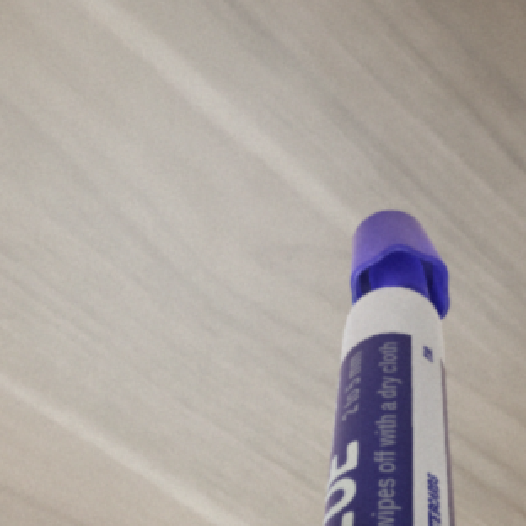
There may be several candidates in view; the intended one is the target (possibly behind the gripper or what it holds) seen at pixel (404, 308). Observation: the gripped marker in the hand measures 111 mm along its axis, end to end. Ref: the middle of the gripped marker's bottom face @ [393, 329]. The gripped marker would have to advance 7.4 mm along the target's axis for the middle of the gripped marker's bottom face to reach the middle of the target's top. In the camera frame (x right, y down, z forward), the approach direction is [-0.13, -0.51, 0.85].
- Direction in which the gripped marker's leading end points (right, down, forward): [-0.02, -0.51, 0.86]
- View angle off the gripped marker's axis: 28°
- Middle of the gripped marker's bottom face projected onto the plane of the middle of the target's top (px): [389, 310]
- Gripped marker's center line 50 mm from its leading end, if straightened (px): [427, 500]

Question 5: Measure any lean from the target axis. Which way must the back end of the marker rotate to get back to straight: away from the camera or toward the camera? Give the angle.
Away from the camera, 2°

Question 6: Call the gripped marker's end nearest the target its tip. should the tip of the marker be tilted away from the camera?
no

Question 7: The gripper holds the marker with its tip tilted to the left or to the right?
The tip is tilted to the right.
